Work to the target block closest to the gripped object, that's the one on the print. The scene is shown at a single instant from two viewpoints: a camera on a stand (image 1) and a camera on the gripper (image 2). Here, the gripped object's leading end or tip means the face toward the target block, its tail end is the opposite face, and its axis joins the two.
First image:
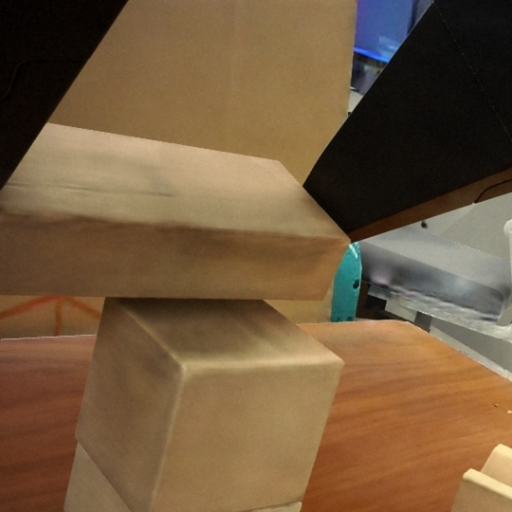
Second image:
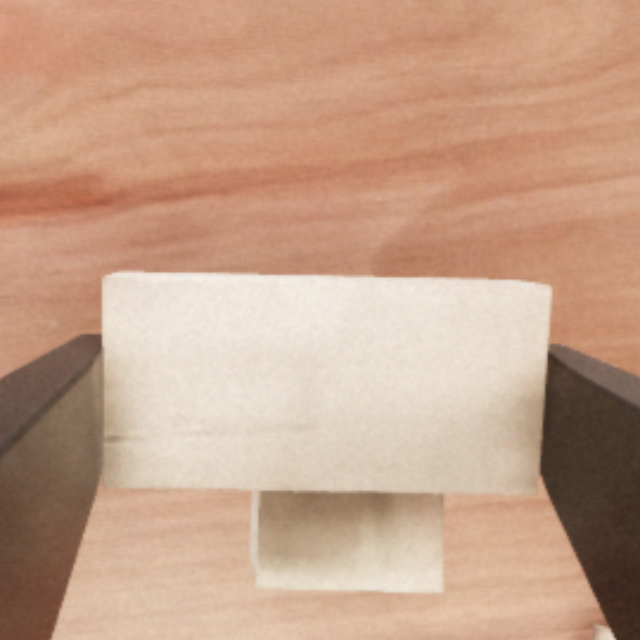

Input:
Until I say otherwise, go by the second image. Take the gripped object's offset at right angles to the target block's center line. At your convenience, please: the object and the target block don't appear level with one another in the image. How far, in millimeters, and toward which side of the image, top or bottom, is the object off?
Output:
Toward the top, 19.7 mm
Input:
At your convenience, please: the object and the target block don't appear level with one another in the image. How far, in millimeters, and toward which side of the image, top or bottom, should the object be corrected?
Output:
Toward the bottom, 19.7 mm
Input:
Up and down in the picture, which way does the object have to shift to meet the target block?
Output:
Down
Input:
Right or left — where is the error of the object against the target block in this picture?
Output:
Left
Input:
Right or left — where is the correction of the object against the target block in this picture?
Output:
Right
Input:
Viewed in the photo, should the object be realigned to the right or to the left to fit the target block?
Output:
Right
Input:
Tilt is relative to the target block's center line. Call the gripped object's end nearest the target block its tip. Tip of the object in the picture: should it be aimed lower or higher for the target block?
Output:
lower
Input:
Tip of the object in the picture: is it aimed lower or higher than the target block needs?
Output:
higher
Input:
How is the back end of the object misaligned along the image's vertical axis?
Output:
Tilted down
